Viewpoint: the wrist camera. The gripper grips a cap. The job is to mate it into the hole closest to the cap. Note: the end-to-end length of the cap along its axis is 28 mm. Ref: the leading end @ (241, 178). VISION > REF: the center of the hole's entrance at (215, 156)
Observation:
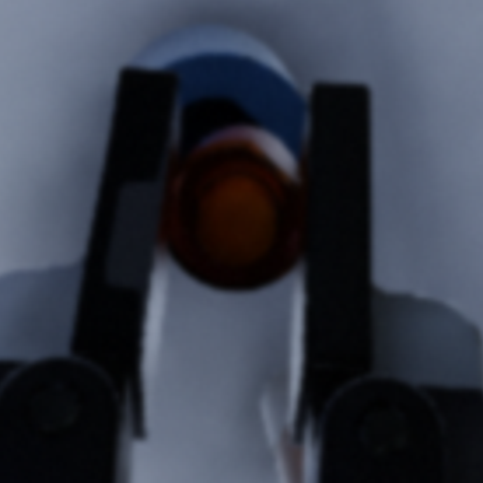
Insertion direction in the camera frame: [-0.15, -0.21, 0.97]
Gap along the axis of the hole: 21.6 mm
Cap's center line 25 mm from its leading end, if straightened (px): (260, 237)
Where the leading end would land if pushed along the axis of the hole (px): (228, 139)
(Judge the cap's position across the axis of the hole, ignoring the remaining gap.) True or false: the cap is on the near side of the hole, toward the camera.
True
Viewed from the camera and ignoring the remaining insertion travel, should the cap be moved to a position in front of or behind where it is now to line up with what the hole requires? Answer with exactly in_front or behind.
behind
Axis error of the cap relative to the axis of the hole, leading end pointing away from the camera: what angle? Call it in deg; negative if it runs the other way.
6
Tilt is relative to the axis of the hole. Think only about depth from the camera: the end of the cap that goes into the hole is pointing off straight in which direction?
Away from the camera
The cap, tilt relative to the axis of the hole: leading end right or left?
Right
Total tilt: 8°
